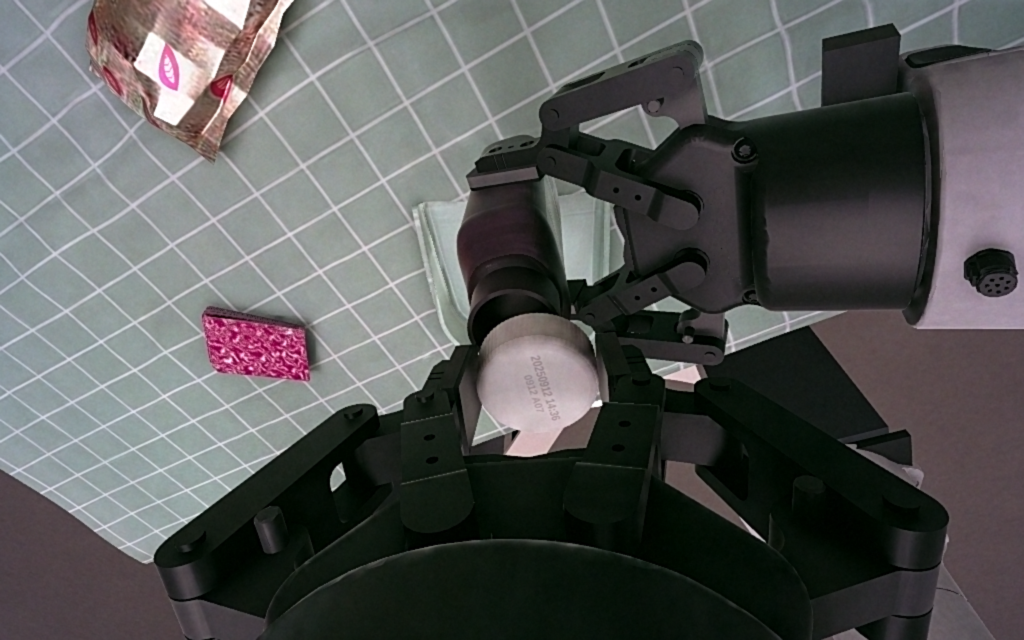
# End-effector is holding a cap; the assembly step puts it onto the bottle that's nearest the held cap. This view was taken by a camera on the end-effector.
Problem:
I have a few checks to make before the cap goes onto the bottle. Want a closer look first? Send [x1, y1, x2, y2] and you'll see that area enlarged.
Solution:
[420, 220, 660, 460]
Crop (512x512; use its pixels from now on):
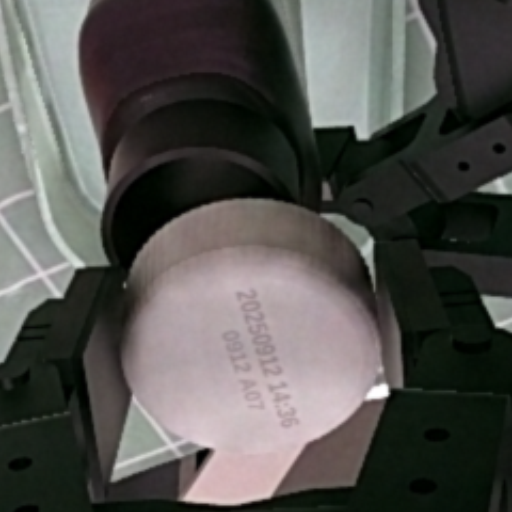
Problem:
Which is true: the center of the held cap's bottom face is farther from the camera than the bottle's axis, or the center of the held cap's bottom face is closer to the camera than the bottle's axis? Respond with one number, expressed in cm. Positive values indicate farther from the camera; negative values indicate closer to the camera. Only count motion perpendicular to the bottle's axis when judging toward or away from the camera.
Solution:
0.59
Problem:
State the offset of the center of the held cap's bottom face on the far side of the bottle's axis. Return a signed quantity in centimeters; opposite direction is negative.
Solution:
0.59
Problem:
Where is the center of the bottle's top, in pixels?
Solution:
[200, 234]
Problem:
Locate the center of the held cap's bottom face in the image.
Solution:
[248, 301]
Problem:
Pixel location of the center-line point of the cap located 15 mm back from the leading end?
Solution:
[250, 360]
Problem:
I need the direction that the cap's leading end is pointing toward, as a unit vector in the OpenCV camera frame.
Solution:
[0.02, -0.54, 0.84]
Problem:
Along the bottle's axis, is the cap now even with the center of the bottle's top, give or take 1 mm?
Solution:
no
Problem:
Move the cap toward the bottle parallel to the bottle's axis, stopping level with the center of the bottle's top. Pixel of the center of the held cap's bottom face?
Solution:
[248, 263]
